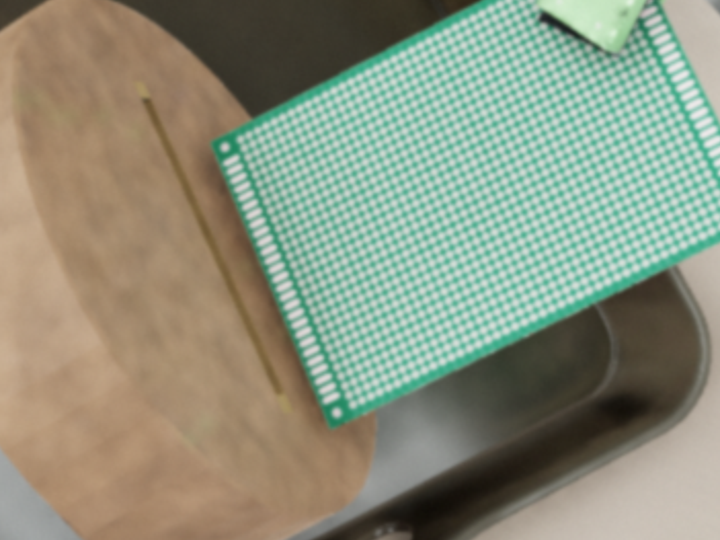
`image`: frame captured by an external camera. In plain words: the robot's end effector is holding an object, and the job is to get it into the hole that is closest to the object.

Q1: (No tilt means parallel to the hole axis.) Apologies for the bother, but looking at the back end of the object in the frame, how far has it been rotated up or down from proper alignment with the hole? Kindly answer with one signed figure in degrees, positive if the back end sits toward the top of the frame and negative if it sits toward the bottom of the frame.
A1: -3°

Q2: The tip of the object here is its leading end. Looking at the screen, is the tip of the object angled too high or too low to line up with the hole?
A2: Too high

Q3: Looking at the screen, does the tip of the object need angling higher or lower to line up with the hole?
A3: Lower

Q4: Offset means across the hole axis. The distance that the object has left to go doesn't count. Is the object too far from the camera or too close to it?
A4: Too far from the camera, by 10.3 mm.

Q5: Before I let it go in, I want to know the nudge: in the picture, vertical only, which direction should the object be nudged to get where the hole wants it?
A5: Up

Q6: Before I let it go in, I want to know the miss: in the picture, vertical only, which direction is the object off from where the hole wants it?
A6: Down

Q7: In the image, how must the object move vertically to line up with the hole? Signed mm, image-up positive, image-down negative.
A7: +16.1 mm

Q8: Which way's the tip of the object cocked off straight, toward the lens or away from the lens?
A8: Toward

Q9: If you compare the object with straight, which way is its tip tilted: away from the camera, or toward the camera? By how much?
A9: Toward the camera, 5 degrees
